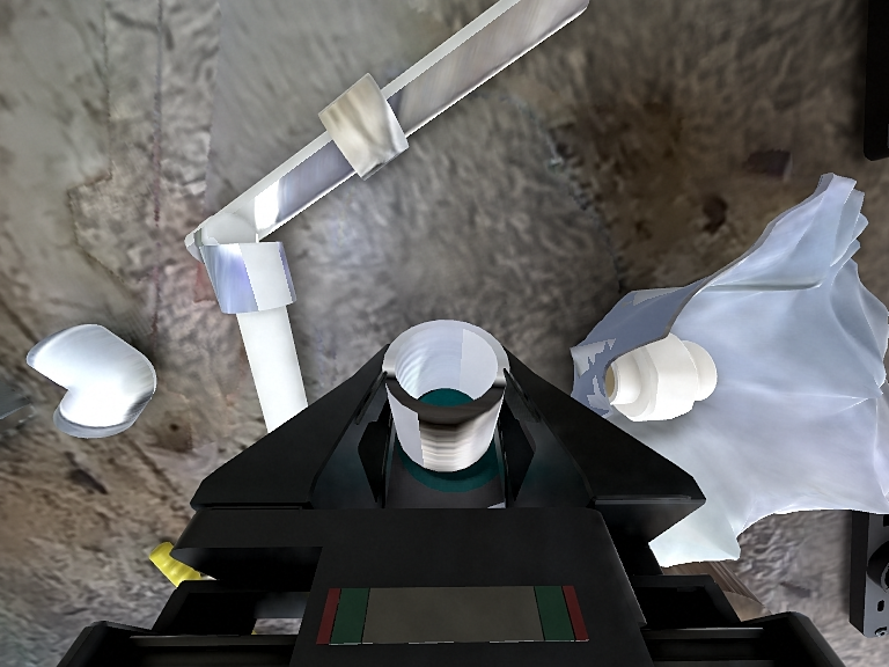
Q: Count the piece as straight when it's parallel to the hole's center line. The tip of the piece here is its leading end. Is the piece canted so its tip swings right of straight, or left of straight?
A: Left

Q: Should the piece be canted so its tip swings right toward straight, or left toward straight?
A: Right

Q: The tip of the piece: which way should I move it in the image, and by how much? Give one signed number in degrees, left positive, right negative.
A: -3°

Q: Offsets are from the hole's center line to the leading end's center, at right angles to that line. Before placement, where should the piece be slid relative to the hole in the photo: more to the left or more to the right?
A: It should be slid more to the right.

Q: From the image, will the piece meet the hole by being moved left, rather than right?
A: No
